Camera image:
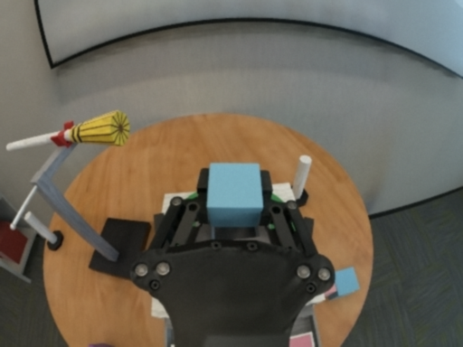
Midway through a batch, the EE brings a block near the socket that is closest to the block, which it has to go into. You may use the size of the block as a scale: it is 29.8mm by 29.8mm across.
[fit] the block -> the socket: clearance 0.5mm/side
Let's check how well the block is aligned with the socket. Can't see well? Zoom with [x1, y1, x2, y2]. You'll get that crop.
[170, 150, 300, 280]
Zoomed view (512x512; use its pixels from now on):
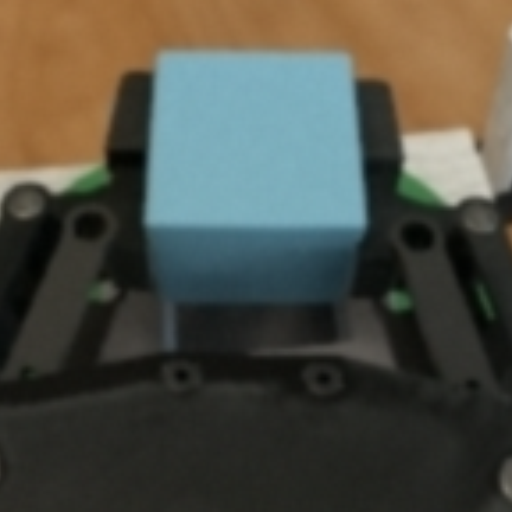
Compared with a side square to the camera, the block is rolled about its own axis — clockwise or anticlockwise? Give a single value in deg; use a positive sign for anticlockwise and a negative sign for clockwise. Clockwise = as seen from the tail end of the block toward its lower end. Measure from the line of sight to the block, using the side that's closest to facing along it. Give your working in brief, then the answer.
Across its lower end, its midline runs from (163, 223) to (335, 224)
Square to the camera, that would run from (164, 219) to (335, 228)
So it's rolled about 3° anticlockwise
Final answer: +3
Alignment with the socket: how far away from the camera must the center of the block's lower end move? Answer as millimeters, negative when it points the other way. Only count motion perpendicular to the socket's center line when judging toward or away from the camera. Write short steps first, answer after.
Lower end at (250, 224), socket at (251, 273)
Gap along the axis ≈ 5.7 mm
Pushed straight in, it lands at (251, 242)
Its miss has a component of 30.1 px further from the camera
Scale that way ≈ 4.71 px/mm
Offset = 30.1 / 4.71 = 6.4 mm
Final answer: -6.4
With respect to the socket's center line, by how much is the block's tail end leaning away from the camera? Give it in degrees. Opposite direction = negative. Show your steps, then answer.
If it were straight, the block would be seen about 36° from end-on
It's seen about 26° from end-on
Its tail end leans 36 - 26 = 10° nearer to the camera, so its lower end points further from the camera
Final answer: -10
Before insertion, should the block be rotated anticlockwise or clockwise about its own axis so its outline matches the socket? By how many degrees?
anticlockwise, 4 degrees
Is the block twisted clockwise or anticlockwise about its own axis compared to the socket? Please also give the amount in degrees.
clockwise, 4 degrees
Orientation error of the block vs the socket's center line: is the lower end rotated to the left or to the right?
left
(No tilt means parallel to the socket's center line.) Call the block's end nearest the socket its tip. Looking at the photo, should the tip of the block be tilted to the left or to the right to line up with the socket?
To the right.
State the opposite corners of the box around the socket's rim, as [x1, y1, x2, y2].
[162, 195, 352, 358]
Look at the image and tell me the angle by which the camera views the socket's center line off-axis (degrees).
32 degrees
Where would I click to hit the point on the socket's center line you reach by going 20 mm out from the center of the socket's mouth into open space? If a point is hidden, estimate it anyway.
(246, 204)
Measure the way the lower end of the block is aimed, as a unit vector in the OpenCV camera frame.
[-0.01, 0.58, 0.81]
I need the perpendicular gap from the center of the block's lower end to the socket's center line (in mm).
6.4 mm
